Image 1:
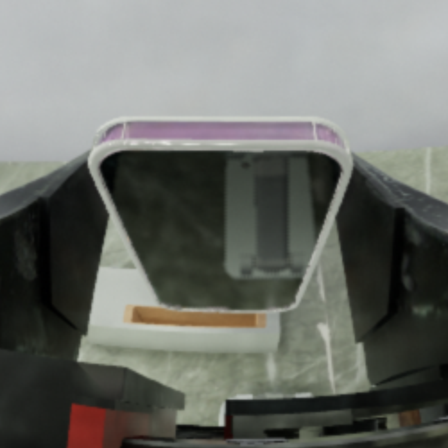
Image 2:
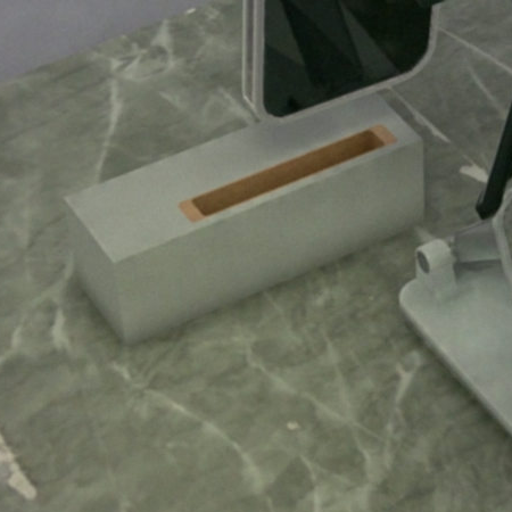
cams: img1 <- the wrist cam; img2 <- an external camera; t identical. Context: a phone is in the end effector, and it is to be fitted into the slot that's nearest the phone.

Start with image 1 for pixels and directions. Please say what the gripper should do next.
Tilt the phone's rear end 6.1° away from the camera, pivoting on its leading end. Move the phone 2.00 cm left and 0.74 cm away from the camera. Then slide it straight in.
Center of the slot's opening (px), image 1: (193,317)
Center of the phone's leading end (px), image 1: (226,304)
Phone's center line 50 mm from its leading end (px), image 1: (225,272)
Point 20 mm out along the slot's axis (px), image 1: (190,305)
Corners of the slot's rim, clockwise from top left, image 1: (133,306), (257,309), (257,326), (131,322)
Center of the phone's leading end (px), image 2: (339,95)
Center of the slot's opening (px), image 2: (289,172)
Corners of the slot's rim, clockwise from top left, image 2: (190,200), (370,129), (385,144), (204,217)
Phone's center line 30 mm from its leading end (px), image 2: (342,31)
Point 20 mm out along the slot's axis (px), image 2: (286,129)
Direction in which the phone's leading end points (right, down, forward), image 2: [-0.04, 0.69, 0.72]
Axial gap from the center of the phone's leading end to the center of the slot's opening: 2.85 cm
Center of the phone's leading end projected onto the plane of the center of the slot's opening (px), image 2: (342,156)
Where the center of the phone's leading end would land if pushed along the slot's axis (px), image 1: (228,322)
